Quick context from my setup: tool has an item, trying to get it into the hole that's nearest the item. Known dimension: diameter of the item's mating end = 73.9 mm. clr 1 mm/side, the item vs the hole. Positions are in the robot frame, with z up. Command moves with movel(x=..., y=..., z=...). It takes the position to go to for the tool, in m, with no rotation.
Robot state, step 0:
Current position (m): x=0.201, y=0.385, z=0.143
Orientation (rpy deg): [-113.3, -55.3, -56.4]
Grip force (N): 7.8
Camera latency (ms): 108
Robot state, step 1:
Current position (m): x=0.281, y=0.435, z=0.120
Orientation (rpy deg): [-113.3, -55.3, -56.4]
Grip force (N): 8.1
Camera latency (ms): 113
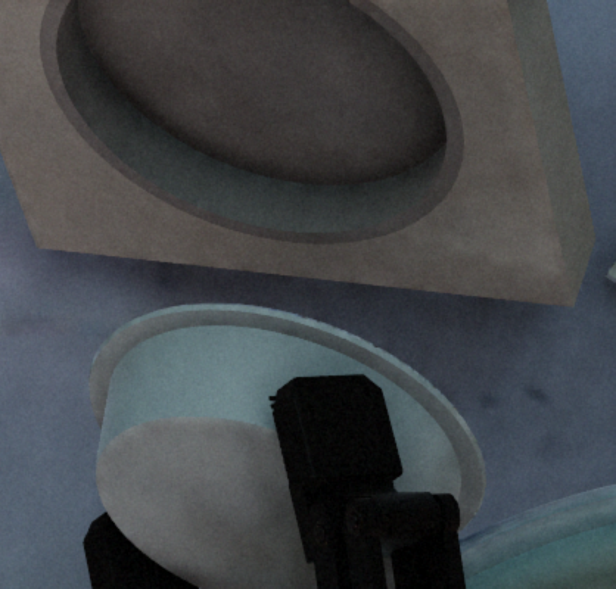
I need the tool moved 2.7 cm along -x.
movel(x=0.254, y=0.435, z=0.120)
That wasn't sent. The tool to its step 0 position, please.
movel(x=0.201, y=0.385, z=0.143)
